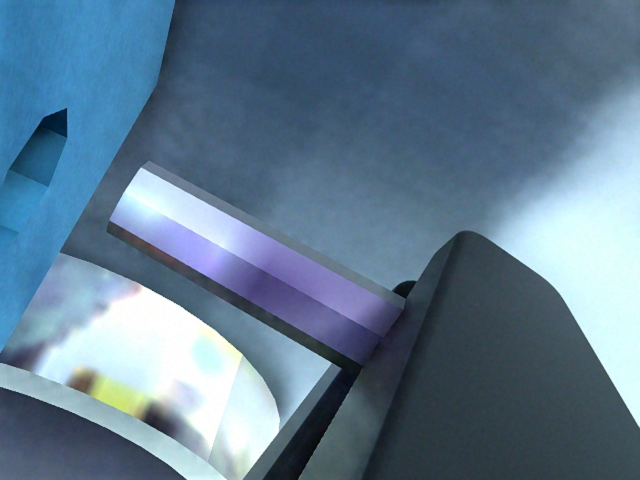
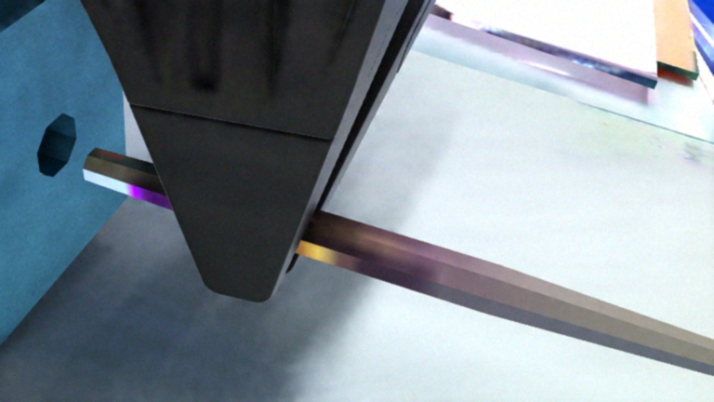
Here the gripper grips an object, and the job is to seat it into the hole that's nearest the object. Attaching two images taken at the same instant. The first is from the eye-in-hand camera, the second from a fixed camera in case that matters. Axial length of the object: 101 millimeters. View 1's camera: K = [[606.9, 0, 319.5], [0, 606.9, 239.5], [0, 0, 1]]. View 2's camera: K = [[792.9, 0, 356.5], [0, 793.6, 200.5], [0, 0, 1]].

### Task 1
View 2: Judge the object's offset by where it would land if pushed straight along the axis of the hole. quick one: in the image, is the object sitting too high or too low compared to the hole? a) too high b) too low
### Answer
b
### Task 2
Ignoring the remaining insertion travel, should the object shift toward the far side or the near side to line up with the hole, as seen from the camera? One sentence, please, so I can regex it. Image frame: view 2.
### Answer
It should shift toward the near side.
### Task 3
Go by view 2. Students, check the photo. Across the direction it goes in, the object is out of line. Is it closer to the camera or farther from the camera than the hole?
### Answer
Farther
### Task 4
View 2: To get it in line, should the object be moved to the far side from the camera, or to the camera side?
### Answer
To the camera side, 1.5 mm.
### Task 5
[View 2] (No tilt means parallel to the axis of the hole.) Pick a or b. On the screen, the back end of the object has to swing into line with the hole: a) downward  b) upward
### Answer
a
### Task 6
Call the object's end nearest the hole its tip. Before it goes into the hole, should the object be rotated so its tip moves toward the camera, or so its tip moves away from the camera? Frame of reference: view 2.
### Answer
It should be rotated so its tip moves toward the camera.
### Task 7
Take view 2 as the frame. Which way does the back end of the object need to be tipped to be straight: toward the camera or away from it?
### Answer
The back end needs to be tipped away from the camera.
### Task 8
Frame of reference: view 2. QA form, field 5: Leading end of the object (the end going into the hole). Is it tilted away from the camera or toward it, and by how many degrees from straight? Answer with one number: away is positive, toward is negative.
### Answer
5°
